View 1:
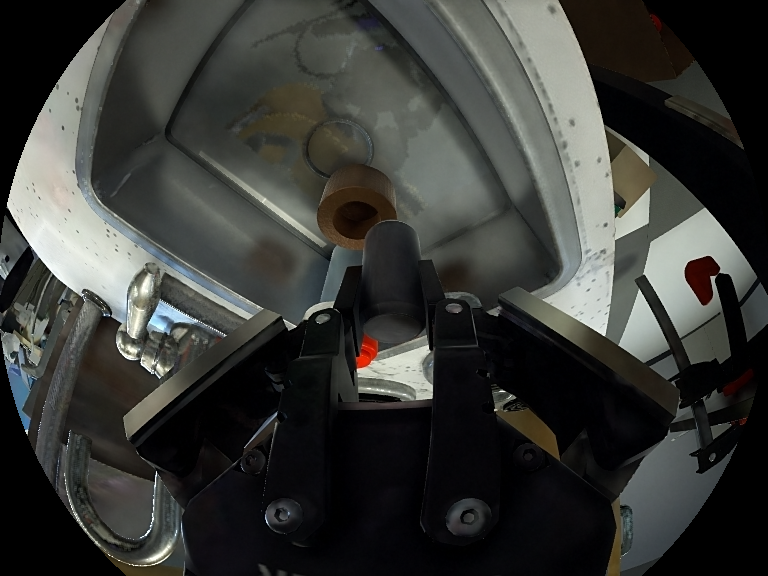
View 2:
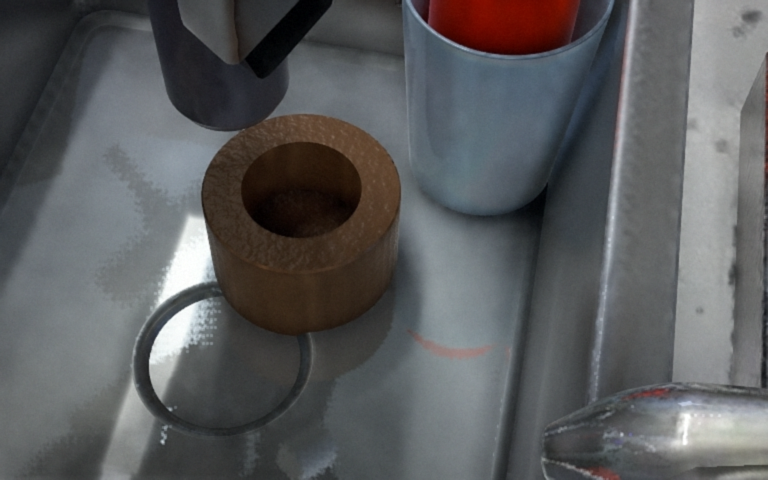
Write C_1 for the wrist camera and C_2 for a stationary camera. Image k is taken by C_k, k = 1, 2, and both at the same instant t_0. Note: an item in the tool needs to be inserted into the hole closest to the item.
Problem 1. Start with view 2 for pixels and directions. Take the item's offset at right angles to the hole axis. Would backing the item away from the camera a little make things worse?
Yes
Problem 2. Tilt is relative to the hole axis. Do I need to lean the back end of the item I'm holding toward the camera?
No.
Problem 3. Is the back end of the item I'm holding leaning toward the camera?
Yes.
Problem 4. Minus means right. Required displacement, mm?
-14.3 mm
